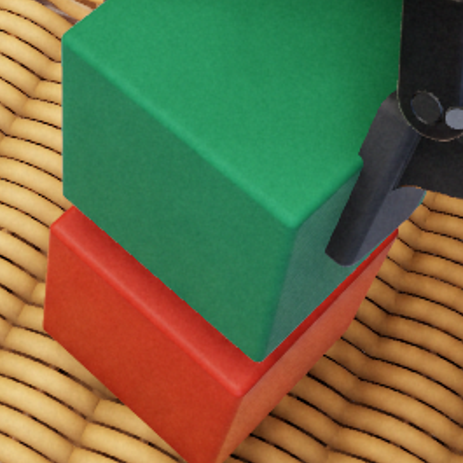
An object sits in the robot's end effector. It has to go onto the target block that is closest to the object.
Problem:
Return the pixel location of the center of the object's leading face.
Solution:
x=243, y=198

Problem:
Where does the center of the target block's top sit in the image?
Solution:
x=227, y=226

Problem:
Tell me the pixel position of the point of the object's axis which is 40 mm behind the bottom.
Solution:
x=267, y=74

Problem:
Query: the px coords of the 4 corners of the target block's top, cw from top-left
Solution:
x=45, y=225, x=215, y=74, x=404, y=227, x=240, y=398

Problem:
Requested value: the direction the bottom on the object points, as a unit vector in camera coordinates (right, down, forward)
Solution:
[-0.06, 0.55, 0.83]

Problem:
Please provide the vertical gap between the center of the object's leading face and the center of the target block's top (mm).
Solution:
8.4 mm

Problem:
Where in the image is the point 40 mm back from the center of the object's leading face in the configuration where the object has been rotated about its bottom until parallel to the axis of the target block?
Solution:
x=278, y=83

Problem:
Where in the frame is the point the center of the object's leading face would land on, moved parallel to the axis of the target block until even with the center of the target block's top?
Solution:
x=237, y=219

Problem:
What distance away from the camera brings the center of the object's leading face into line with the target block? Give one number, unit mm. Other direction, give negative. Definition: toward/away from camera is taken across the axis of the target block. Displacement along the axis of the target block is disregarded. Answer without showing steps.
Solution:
-2.0

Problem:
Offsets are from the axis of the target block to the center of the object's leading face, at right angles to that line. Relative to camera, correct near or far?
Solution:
Near

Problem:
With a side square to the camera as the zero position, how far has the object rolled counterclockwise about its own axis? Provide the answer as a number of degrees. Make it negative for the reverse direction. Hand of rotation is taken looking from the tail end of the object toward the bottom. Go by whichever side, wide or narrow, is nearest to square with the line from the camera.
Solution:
-32

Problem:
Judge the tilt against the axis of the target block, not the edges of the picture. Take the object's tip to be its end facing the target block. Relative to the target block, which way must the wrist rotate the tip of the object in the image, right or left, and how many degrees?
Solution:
Left, 3 degrees

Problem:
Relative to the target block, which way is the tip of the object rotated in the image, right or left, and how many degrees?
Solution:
Right, 3 degrees

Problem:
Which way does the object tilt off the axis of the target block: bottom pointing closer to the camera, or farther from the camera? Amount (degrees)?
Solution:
Closer, 2 deg

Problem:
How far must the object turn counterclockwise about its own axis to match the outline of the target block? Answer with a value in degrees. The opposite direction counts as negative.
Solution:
1
